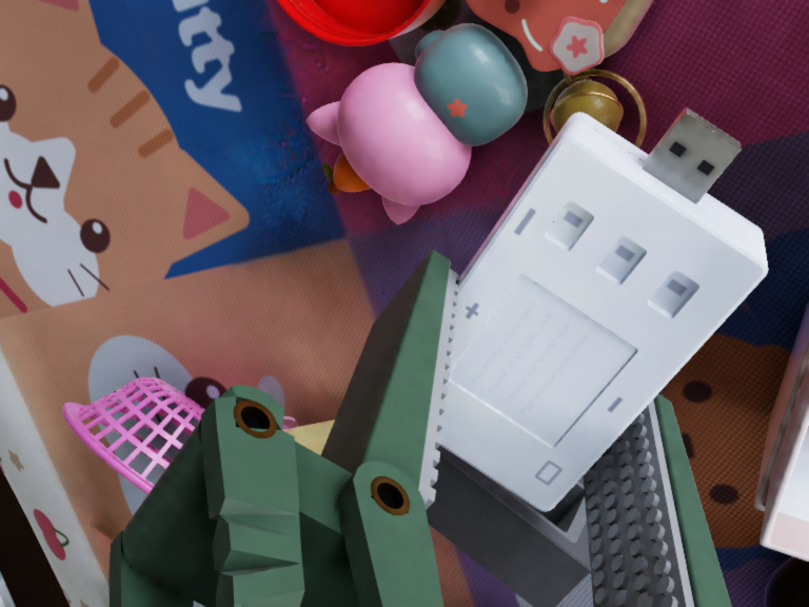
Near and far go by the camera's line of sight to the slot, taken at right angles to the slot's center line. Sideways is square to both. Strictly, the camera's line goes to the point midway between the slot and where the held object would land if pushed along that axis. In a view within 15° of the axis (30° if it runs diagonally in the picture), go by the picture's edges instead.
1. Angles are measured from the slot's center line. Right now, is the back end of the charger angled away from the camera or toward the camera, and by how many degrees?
Away from the camera, 2 degrees

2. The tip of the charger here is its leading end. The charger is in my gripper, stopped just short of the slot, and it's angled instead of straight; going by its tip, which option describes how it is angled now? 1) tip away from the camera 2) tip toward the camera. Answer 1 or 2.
2

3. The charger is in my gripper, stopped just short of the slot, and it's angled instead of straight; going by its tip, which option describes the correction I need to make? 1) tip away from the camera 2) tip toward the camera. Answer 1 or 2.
1

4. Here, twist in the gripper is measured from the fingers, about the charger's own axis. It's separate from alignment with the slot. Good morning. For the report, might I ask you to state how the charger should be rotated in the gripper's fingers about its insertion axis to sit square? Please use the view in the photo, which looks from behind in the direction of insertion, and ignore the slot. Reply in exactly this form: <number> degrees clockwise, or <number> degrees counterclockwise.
11 degrees counterclockwise

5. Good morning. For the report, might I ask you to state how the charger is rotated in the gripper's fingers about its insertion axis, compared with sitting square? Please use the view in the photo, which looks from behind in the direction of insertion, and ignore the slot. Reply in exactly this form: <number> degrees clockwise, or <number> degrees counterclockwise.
11 degrees clockwise

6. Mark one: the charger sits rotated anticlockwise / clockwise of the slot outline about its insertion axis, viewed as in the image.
anticlockwise

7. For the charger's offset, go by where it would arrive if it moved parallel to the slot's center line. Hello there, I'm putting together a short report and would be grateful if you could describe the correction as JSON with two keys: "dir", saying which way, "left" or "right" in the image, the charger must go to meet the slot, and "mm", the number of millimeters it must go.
{"dir": "right", "mm": 8.8}

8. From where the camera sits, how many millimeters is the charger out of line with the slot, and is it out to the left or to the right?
8.8 mm, to the left

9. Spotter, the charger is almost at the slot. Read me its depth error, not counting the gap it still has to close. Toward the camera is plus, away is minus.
+23.7 mm
